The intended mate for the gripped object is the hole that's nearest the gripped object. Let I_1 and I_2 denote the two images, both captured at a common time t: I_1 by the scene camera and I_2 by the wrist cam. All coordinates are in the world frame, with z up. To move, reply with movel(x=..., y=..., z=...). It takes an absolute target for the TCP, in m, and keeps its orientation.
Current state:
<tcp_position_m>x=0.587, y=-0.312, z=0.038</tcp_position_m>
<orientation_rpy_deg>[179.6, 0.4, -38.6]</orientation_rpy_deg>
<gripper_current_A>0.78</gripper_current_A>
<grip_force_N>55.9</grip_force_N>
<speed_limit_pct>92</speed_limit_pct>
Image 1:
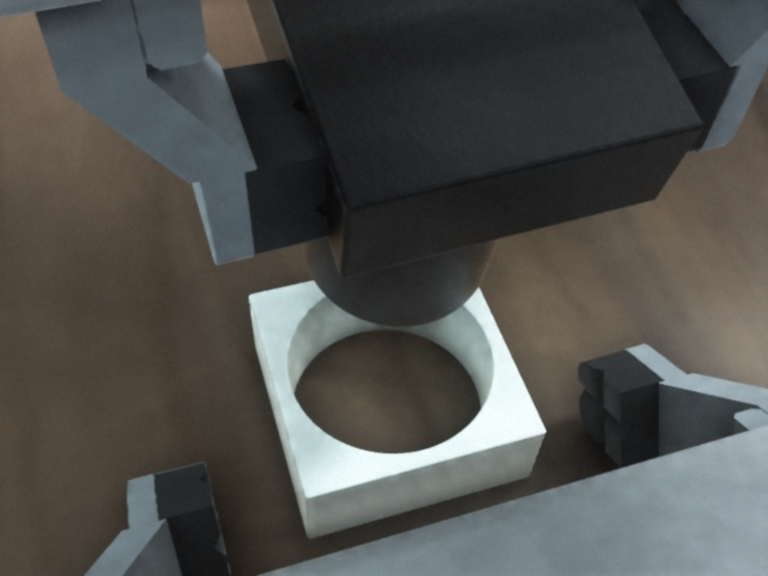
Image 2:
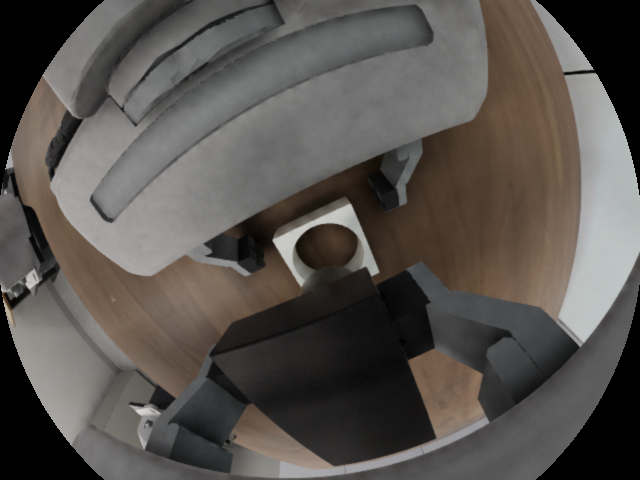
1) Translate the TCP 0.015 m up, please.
movel(x=0.587, y=-0.312, z=0.053)
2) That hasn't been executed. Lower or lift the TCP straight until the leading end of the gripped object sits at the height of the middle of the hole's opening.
movel(x=0.587, y=-0.312, z=0.019)
